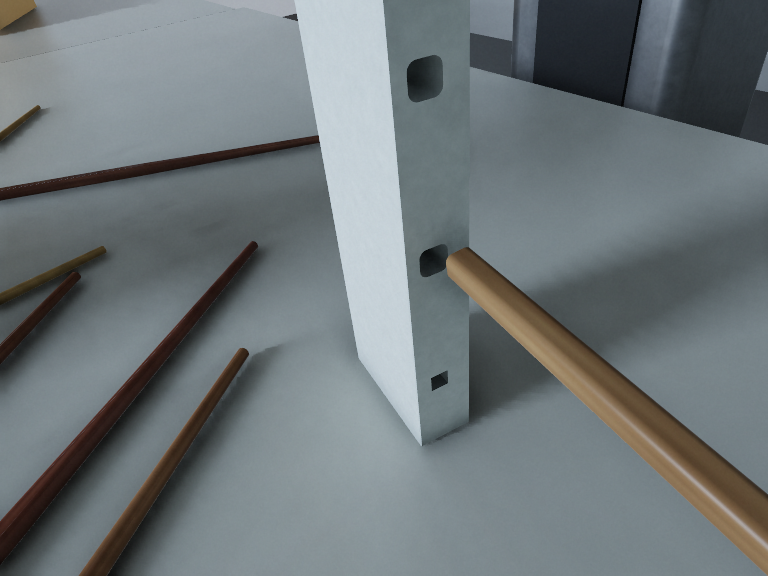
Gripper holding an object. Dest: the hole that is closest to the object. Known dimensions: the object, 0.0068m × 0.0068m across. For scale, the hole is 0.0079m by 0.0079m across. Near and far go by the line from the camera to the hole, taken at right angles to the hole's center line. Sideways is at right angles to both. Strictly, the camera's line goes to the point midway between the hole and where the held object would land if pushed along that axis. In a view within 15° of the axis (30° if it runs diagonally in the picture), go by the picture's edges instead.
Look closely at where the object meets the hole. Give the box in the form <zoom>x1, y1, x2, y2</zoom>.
<zoom>400, 190, 540, 330</zoom>
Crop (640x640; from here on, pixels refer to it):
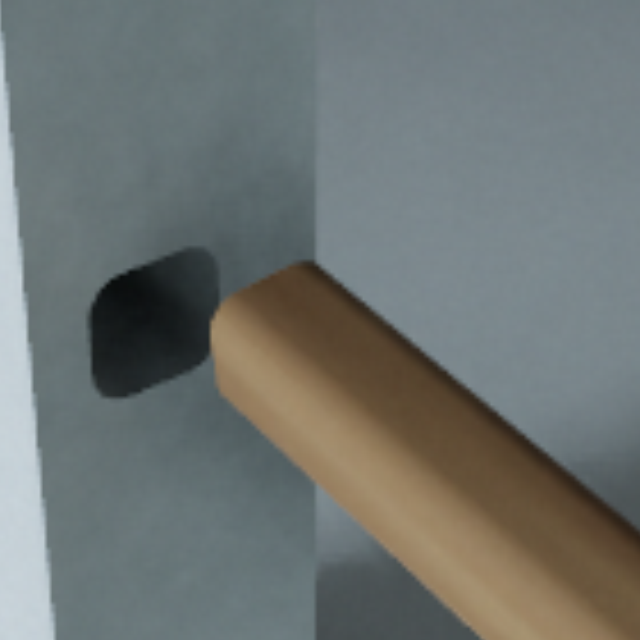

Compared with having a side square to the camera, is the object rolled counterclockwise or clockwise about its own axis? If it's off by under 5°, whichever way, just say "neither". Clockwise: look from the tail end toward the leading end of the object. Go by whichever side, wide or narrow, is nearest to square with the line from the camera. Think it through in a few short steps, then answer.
Across its leading end, its midline runs from (205, 353) to (319, 295)
Square to the camera, that would run from (216, 375) to (309, 272)
So it's rolled about 30° clockwise
Answer: Clockwise

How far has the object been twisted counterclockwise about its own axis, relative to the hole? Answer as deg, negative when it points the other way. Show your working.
Across its leading end, its midline runs from (205, 353) to (319, 295)
Matched to the hole, that would run from (204, 347) to (320, 301)
So it's rolled about 6° counterclockwise
Answer: 6

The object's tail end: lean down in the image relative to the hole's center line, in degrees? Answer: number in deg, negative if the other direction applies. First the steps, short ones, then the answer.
Leading end at (262, 324)
10 mm back along its center line: (381, 428)
If it were straight, that would be at (383, 426)
The difference has a component of 3.2 px down in the image
At about 21.57 px/mm, that's 3.2 / 21.57 = 0.1 mm
Its tail end leans asin(0.1 / 10) = 1° that way, so its leading end points up in the image
Answer: 1

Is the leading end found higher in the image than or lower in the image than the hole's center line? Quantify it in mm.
Higher, 3.6 mm

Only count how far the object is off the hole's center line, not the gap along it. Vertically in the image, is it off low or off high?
High
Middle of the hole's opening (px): (155, 324)
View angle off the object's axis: 47°
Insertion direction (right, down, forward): [-0.47, -0.51, 0.72]
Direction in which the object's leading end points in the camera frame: [-0.45, -0.52, 0.72]
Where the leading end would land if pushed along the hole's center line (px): (185, 258)
